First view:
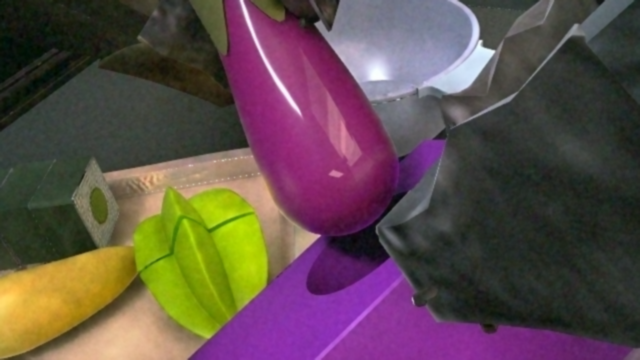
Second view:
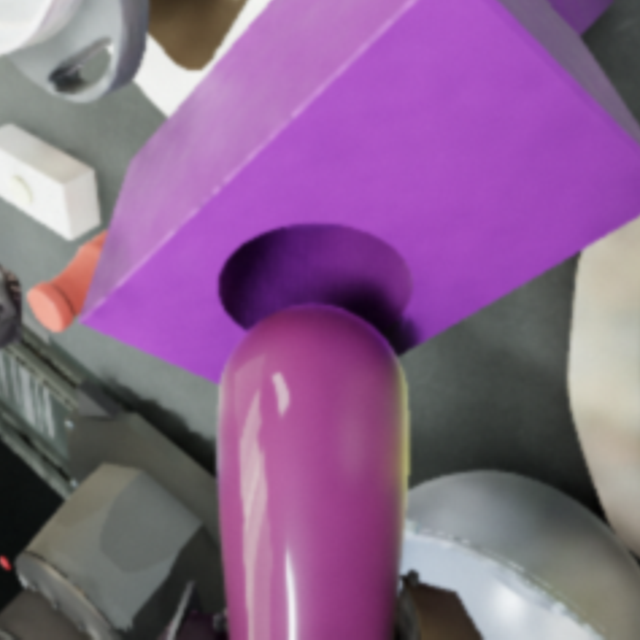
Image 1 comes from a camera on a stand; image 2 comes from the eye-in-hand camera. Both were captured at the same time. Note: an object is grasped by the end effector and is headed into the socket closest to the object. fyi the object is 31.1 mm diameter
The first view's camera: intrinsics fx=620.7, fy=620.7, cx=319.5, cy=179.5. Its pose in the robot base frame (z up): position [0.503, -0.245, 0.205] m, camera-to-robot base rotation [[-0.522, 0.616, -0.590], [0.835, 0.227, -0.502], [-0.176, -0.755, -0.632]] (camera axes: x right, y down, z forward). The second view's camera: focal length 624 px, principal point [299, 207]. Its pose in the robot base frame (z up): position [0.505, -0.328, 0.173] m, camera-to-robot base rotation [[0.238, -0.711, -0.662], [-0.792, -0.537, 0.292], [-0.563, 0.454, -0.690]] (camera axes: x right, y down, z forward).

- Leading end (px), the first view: [362, 228]
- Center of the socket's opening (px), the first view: [364, 240]
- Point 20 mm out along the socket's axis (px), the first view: [310, 175]
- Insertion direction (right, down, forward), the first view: [0.62, 0.75, 0.23]
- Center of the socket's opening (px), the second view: [315, 292]
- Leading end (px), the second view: [313, 308]
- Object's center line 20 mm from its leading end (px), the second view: [312, 426]
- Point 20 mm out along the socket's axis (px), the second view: [316, 393]
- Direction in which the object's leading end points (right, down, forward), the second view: [0.01, -0.89, 0.46]
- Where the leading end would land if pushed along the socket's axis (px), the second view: [313, 299]
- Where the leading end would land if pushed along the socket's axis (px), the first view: [367, 235]
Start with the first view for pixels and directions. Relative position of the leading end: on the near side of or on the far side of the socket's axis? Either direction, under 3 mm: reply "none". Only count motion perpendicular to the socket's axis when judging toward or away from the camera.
none
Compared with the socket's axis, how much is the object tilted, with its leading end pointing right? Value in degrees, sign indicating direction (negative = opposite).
-12.5
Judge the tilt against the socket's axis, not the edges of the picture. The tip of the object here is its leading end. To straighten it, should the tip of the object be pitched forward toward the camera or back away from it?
The tip should be pitched back away from the camera.
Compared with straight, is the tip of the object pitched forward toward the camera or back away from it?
The tip is pitched forward toward the camera.
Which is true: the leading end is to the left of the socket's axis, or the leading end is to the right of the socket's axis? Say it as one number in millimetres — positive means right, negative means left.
+1.4
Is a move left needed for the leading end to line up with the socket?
Yes
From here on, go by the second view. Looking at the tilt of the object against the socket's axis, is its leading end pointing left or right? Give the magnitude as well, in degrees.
0.9° right
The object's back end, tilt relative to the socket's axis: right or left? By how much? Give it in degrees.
0.9° left
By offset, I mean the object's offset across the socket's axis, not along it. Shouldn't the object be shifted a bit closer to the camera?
Yes
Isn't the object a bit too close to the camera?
No
